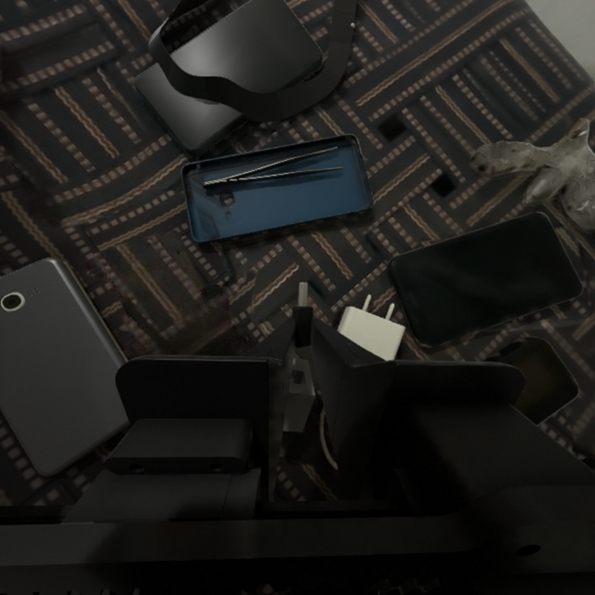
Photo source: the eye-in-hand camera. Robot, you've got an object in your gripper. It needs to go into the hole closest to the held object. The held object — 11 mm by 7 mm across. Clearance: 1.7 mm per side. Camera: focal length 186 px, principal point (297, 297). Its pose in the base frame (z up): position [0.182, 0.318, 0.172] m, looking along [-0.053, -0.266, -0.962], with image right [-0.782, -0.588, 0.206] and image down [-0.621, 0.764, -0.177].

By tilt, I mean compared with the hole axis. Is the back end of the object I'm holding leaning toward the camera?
No.

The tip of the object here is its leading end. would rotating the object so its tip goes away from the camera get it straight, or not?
yes

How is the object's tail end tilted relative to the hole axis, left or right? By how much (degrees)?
left, 13.0°

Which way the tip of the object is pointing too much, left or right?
It points too much to the right.

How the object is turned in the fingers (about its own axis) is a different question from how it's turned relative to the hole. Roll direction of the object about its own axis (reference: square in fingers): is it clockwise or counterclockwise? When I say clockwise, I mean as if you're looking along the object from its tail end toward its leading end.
counterclockwise

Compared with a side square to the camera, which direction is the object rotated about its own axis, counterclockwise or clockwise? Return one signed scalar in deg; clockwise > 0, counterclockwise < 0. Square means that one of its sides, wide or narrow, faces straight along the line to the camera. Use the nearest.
-32.8

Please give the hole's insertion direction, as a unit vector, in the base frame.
[-0.40, 0.73, -0.55]

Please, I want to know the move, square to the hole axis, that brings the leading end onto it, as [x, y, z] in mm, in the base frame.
[-0.8, 4.3, 6.4]

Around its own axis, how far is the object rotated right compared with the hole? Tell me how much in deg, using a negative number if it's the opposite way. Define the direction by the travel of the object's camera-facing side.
23.4

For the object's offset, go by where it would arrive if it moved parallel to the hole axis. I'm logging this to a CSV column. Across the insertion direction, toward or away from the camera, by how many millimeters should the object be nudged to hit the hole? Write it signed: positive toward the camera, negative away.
7.7

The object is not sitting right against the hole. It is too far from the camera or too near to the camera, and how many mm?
Too far from the camera, by 7.7 mm.

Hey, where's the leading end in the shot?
(301, 345)

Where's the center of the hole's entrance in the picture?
(293, 376)

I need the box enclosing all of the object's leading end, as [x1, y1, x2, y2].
[290, 341, 311, 349]

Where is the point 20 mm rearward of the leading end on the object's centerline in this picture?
(302, 312)

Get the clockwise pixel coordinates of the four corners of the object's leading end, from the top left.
(290, 344), (305, 341), (311, 345), (296, 349)

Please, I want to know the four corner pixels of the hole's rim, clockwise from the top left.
(281, 368), (304, 371), (306, 384), (281, 382)

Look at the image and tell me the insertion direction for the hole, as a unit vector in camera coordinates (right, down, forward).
[-0.23, 0.91, 0.35]

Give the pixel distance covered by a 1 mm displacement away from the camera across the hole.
1.3

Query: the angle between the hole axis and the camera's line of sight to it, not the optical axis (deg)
46.9°

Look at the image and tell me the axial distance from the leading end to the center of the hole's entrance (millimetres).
16.8 mm

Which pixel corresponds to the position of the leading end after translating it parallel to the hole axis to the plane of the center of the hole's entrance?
(294, 367)

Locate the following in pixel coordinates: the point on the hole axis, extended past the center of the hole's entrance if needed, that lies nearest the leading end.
(300, 353)
